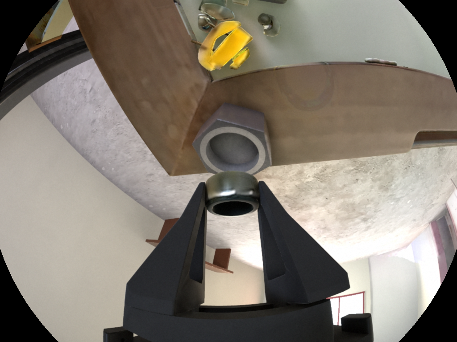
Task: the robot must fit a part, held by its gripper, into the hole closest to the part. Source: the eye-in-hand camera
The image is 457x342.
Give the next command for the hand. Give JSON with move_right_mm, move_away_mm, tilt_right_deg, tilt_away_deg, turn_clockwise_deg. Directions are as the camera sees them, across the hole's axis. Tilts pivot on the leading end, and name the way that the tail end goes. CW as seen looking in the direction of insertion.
{"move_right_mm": -4.0, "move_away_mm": -10.0, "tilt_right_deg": -12, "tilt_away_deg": -7, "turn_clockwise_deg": 0}

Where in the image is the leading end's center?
[231, 184]

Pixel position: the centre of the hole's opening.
[231, 154]

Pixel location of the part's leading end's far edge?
[228, 195]

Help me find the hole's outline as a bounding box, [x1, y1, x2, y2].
[205, 132, 259, 173]

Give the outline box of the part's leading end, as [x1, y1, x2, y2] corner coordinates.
[205, 169, 257, 195]

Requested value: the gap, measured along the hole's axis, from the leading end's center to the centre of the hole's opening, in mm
17.8

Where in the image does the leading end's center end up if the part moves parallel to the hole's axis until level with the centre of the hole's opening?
[235, 165]

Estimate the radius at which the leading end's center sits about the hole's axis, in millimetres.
10.8
